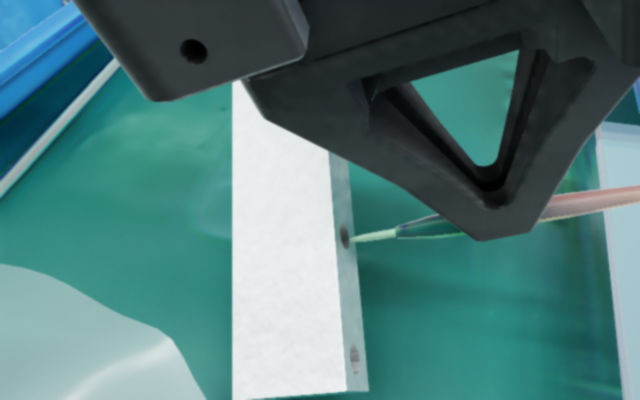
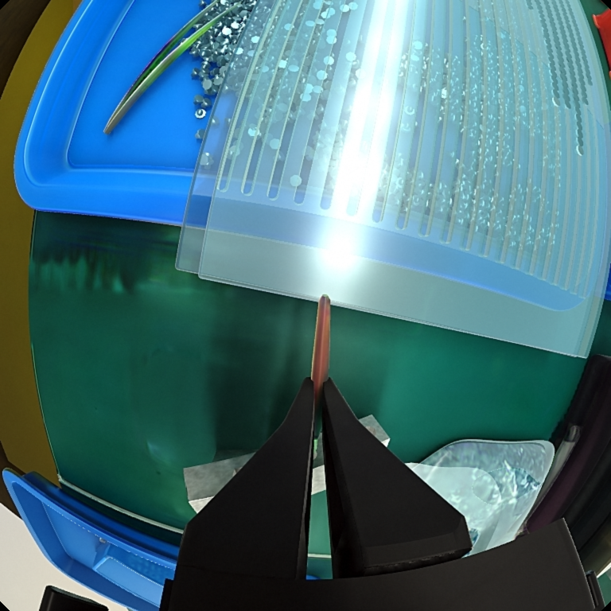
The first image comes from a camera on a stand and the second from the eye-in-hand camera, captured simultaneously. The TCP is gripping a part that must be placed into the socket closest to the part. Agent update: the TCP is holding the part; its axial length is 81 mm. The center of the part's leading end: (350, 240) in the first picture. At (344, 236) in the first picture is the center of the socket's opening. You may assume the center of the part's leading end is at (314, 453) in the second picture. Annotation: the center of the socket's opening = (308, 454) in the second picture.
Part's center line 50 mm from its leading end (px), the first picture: (542, 209)
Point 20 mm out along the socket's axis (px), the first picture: (414, 223)
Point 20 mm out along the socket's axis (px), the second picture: (310, 430)
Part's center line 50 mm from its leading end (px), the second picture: (320, 374)
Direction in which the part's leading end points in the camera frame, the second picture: [-0.02, 0.89, 0.46]
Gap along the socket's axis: 2 mm
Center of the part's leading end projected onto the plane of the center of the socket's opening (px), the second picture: (313, 455)
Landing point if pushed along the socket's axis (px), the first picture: (343, 241)

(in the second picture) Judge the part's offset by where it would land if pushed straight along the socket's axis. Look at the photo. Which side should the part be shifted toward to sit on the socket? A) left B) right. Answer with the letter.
A

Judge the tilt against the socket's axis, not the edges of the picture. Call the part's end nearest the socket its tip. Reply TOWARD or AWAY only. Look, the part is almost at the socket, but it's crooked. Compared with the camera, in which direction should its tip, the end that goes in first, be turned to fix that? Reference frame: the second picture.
AWAY

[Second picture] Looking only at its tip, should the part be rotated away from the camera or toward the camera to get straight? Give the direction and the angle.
Away from the camera, 1.8°

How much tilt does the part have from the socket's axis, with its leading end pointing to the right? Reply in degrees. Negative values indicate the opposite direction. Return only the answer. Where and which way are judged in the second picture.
0.2

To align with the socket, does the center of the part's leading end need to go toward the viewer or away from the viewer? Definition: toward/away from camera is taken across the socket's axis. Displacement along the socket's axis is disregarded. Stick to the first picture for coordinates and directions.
Away

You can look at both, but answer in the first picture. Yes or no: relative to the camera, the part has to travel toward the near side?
No
